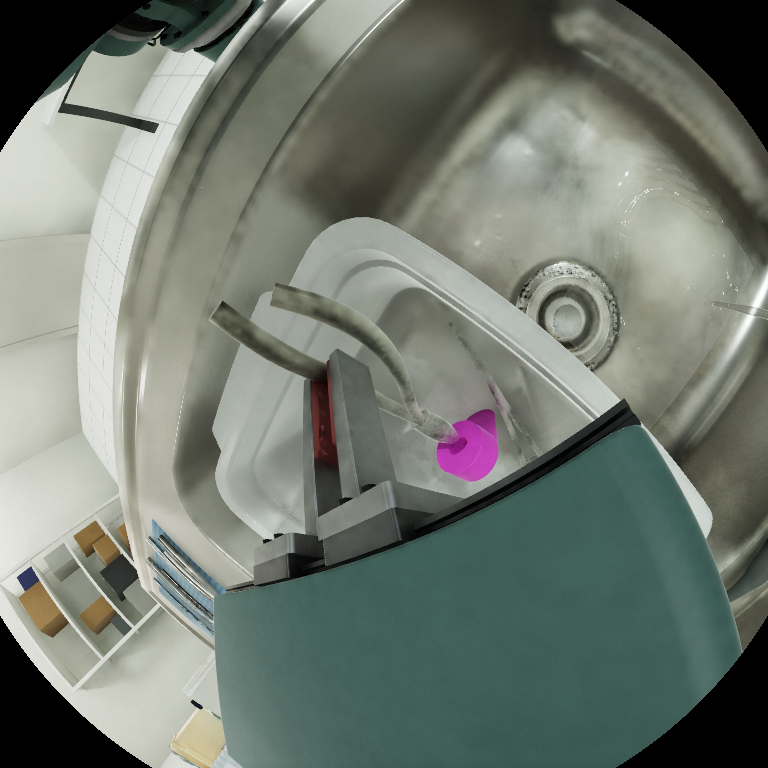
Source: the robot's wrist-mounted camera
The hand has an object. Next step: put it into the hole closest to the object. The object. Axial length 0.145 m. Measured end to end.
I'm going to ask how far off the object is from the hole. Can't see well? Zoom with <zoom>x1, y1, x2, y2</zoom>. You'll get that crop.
<zoom>370, 390, 490, 510</zoom>
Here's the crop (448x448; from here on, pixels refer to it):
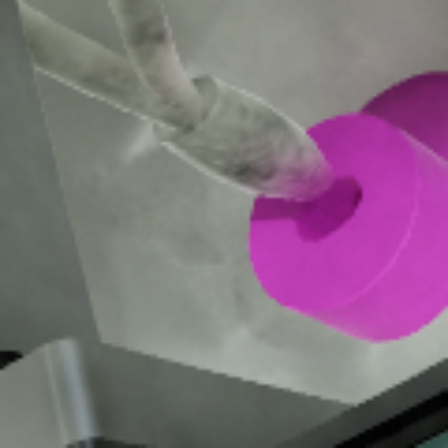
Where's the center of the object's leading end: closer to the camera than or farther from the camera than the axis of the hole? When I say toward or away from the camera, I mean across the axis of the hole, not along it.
Closer
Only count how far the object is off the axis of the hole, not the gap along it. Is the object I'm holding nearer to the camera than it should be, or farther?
It's nearer than it should be.
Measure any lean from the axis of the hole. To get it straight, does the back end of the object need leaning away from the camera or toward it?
Away from the camera
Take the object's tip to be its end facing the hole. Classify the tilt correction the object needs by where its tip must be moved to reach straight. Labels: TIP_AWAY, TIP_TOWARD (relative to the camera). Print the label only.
TIP_TOWARD
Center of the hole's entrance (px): [328, 209]
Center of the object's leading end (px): [316, 183]
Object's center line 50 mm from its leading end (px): [111, 67]
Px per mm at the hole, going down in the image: 6.0
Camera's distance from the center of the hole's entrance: 19.7 cm
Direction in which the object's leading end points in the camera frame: [0.69, 0.42, 0.58]
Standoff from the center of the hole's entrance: 9.8 mm
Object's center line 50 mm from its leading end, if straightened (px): [92, 50]
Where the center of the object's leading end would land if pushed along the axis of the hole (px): [351, 204]
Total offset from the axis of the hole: 4.8 mm
